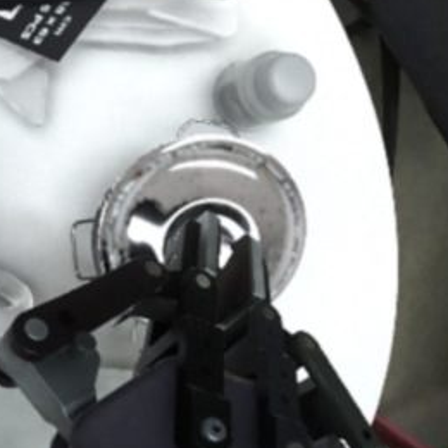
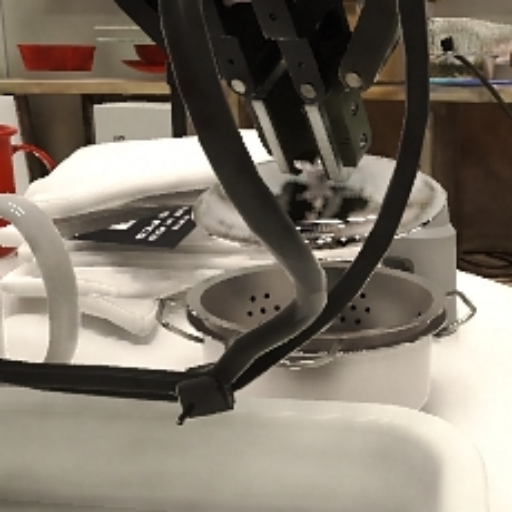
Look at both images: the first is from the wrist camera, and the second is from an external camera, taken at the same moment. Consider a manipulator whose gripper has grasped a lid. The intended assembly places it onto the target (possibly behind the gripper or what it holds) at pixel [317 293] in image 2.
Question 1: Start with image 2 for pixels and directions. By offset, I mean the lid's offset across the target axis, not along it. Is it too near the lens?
No
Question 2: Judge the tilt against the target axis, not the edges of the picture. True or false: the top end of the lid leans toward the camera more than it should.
True
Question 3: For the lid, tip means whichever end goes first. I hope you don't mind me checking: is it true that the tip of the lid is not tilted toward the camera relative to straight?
Yes
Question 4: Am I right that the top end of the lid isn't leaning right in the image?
Yes
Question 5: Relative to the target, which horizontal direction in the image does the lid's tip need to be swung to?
Left
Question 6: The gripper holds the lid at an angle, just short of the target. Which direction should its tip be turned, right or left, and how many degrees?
Left, 4 degrees
